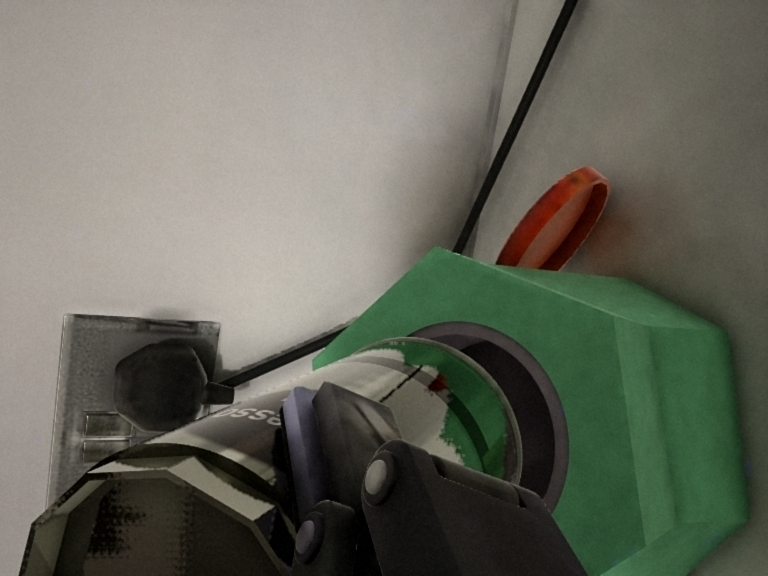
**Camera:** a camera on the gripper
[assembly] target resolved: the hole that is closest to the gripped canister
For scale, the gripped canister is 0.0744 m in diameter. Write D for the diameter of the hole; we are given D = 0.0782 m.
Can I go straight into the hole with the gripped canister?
Not yet. Tilt the gripped canister's back end 14° up in the image and 8° away from the camera, pivoting on its leading end. Then guide it straight in.
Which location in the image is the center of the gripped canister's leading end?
(414, 444)
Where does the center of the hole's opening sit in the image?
(453, 439)
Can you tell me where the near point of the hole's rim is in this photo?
(553, 427)
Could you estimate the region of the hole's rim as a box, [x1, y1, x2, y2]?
[366, 334, 554, 549]
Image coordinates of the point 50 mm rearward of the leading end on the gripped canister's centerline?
(352, 496)
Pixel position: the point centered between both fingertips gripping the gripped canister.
(241, 512)
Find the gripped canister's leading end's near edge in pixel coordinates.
(519, 427)
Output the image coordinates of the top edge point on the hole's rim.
(439, 336)
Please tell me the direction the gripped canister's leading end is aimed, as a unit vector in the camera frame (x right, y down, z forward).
[0.38, -0.09, 0.92]
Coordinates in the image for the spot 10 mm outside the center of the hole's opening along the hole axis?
(440, 441)
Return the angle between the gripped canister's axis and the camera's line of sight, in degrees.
26°
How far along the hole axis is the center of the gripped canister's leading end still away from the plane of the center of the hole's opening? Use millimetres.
27 mm
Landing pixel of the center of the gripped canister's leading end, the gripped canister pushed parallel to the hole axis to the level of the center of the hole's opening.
(451, 440)
